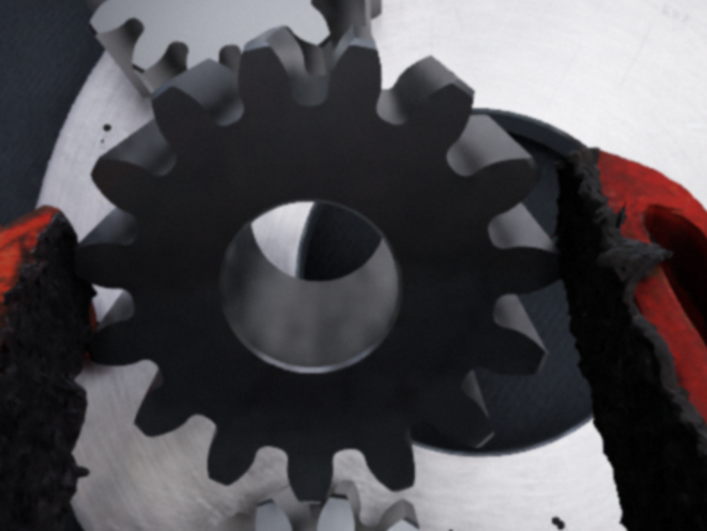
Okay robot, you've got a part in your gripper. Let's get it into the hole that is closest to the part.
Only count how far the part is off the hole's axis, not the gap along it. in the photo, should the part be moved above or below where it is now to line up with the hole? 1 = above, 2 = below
2
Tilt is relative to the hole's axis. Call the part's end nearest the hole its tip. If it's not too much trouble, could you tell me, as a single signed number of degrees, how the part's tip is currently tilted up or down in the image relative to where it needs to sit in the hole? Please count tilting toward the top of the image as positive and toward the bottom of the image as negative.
+27°
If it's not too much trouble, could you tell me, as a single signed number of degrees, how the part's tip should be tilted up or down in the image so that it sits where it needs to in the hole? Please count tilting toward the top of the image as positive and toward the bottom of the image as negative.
-27°
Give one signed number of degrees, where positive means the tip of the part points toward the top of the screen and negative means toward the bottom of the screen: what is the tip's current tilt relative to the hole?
27
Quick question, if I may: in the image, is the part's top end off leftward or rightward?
It is off 2° rightward.
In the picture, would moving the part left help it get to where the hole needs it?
No
